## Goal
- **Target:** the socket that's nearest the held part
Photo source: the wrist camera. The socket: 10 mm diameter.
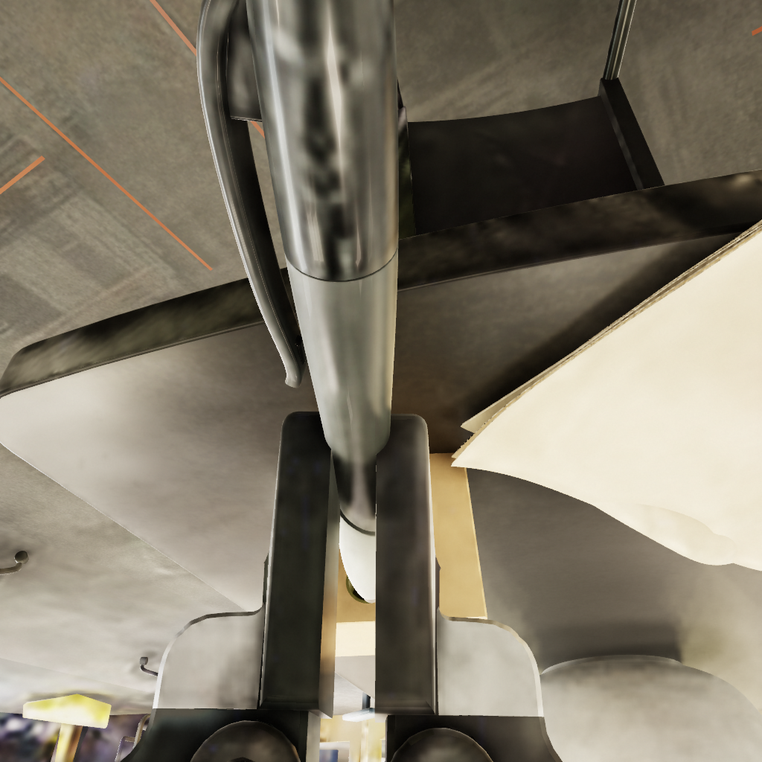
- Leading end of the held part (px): [371, 595]
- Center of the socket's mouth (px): [368, 580]
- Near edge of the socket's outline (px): [369, 600]
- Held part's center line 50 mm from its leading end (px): [364, 514]
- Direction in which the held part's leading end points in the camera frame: [0.01, 0.58, 0.82]
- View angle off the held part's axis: 16 deg
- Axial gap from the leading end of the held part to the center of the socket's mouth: 6 mm
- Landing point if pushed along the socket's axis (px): [372, 603]
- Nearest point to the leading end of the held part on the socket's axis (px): [367, 572]

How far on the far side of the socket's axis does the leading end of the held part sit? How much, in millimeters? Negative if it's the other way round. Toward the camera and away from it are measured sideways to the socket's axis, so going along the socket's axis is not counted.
-6

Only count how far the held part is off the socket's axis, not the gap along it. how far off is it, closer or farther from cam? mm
closer, 6 mm

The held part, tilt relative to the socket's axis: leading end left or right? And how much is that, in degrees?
0 deg

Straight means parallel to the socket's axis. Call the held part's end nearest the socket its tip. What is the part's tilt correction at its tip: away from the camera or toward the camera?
The tip needs 3° toward the camera.

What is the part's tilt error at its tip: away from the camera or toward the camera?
The tip is off by 3° away from the camera.
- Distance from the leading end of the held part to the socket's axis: 6 mm
